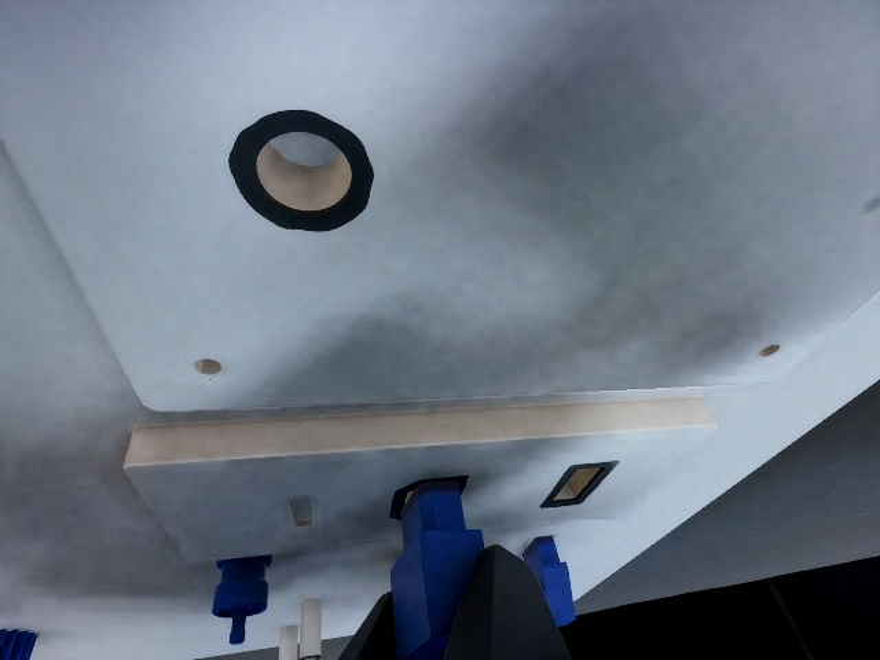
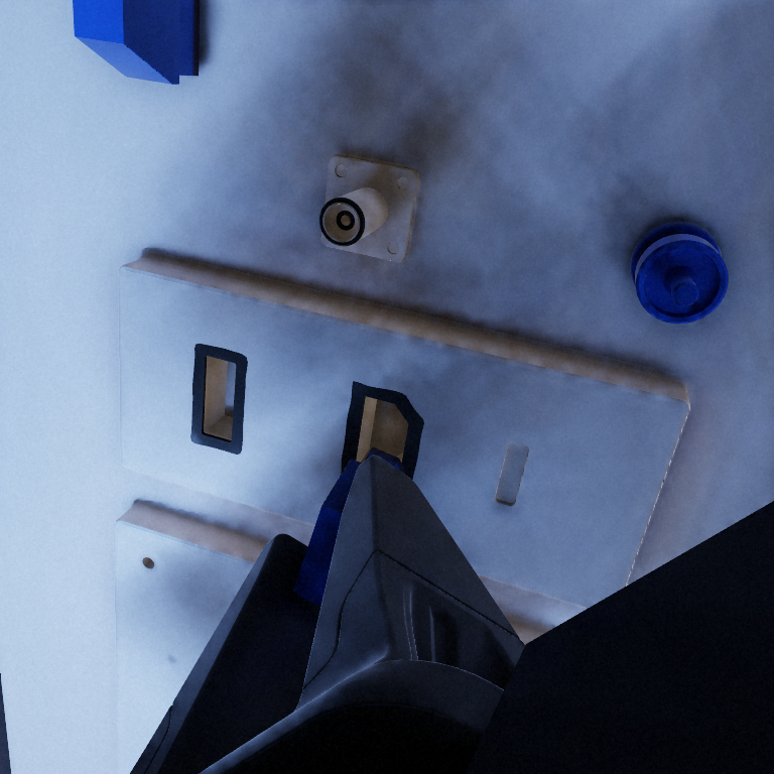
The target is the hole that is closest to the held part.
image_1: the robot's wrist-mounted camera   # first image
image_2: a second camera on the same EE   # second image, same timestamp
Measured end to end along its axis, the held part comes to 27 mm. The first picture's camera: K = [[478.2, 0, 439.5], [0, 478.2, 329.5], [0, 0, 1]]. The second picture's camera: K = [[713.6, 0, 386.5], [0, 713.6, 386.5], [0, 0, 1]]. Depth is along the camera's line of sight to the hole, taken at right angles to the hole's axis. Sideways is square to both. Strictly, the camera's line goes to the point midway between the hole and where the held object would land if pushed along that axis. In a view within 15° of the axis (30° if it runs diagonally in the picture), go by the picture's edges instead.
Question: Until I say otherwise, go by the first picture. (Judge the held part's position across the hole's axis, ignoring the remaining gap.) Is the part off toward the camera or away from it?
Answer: toward
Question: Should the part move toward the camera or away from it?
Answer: away
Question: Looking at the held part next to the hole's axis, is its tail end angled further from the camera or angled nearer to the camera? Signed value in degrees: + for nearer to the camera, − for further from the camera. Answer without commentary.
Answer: +1
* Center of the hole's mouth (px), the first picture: (426, 501)
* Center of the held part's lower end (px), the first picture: (426, 499)
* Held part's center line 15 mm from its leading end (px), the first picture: (436, 576)
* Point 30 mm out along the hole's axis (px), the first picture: (449, 659)
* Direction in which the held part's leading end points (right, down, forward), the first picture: [-0.14, -0.73, 0.67]
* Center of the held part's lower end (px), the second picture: (378, 486)
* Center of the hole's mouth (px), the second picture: (381, 441)
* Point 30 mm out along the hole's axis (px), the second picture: (331, 519)
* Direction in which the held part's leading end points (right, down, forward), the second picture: [0.26, -0.38, 0.89]
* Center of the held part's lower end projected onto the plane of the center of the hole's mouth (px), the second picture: (382, 479)
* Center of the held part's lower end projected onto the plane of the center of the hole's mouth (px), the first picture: (424, 485)
